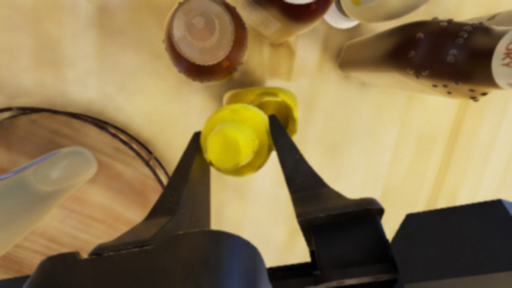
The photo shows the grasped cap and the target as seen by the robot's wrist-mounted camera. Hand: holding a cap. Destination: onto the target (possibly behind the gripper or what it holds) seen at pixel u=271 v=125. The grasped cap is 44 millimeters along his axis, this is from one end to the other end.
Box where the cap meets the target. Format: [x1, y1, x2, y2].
[90, 0, 320, 230]
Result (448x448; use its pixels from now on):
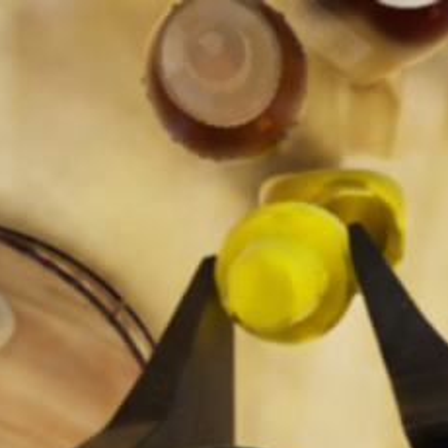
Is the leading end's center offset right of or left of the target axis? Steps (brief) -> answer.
Leading end at (294, 268), target at (353, 243)
Gap along the axis ≈ 6.7 mm
Pushed straight on, it lands at (292, 263)
Its miss has a component of 60.1 px left
Scale that way ≈ 3.04 px/mm
Offset = 60.1 / 3.04 = 19.8 mm
=> Left
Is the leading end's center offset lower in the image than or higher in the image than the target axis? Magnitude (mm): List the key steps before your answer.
Leading end at (294, 268), target at (353, 243)
Gap along the axis ≈ 6.7 mm
Pushed straight on, it lands at (292, 263)
Its miss has a component of 18.0 px down in the image
Scale that way ≈ 3.01 px/mm
Offset = 18.0 / 3.01 = 6.0 mm
=> Lower, 6.0 mm
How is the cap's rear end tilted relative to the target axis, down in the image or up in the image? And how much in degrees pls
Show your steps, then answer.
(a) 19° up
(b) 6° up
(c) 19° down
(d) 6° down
Leading end at (294, 268)
30 mm back along its center line: (274, 283)
If it were straight, that would be at (303, 295)
The difference has a component of 11.1 px up in the image
At about 3.74 px/mm, that's 11.1 / 3.74 = 3.0 mm
Its rear end leans asin(3.0 / 30) = 6° that way, so its leading end points down in the image
=> b
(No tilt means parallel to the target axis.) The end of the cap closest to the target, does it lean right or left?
It leans right.
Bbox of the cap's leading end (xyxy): [230, 202, 360, 332]
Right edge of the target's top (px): (405, 242)
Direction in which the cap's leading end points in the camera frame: [0.12, -0.16, 0.98]
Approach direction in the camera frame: [-0.13, -0.25, 0.96]
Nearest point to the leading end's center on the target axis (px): (356, 247)
